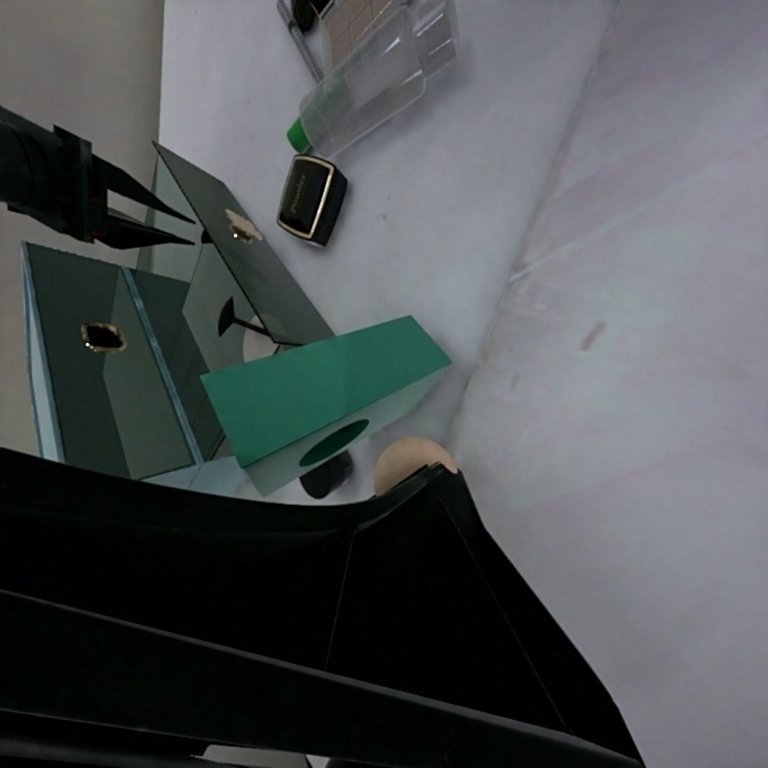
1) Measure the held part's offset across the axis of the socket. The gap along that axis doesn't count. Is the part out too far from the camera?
No

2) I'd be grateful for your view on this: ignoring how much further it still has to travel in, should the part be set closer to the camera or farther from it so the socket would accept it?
farther

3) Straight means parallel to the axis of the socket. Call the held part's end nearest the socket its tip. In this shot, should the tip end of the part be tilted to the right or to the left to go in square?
It should be tilted to the left.

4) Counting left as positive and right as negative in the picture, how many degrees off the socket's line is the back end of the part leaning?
2°

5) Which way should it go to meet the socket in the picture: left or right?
Left

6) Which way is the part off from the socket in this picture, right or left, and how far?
Right, 24.2 mm

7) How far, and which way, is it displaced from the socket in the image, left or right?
24.2 mm right
